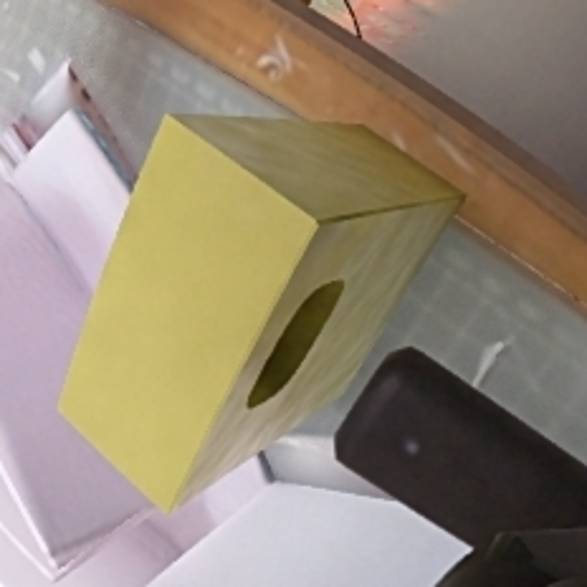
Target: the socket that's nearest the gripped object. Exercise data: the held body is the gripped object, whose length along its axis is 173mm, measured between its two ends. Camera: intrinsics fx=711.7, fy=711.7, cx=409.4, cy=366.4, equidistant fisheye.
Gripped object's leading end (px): (360, 395)
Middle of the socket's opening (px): (295, 345)
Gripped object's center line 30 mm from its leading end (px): (503, 490)
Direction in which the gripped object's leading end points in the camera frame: [-0.83, -0.56, 0.00]
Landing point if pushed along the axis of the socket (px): (302, 349)
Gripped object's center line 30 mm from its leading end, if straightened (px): (499, 502)
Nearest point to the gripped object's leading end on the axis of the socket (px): (355, 392)
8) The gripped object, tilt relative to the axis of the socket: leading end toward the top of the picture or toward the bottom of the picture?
Down
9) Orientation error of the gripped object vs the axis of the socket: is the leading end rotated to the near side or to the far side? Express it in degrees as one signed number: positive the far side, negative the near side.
-8
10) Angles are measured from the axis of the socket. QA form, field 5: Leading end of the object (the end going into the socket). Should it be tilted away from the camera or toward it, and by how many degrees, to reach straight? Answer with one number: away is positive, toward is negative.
8°
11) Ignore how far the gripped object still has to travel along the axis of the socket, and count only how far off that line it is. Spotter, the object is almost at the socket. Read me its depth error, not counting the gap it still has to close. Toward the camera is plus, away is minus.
-5.3 mm
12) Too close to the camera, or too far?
Too far.
